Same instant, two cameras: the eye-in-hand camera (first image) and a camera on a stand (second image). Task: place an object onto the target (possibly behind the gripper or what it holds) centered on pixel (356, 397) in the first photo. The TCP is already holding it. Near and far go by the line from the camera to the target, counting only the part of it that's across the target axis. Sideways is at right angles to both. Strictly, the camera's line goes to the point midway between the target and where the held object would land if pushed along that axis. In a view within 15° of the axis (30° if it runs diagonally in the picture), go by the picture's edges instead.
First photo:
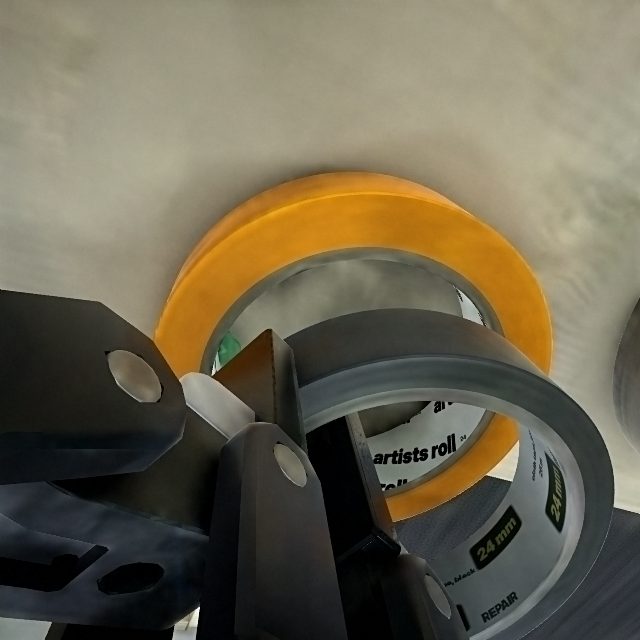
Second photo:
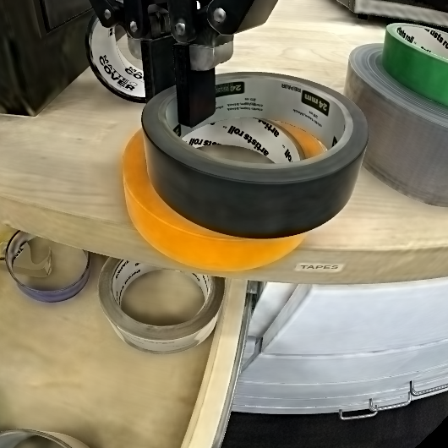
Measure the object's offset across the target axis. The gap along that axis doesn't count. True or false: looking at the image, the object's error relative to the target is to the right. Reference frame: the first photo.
True
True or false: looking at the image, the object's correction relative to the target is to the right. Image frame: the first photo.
False
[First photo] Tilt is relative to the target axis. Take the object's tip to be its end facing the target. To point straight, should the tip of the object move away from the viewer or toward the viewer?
toward
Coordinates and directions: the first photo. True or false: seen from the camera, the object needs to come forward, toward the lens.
True
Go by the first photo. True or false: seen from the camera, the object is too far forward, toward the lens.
False
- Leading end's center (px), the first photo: (380, 472)
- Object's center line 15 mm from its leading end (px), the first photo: (393, 516)
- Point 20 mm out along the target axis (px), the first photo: (370, 452)
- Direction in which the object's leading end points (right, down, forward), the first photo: [-0.08, -0.38, 0.92]
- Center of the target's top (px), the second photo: (227, 152)
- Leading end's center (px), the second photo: (252, 158)
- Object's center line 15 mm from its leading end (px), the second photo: (255, 128)
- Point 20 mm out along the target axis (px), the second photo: (229, 118)
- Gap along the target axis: 9.3 mm
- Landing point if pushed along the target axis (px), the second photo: (250, 173)
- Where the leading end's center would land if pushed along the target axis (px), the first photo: (373, 447)
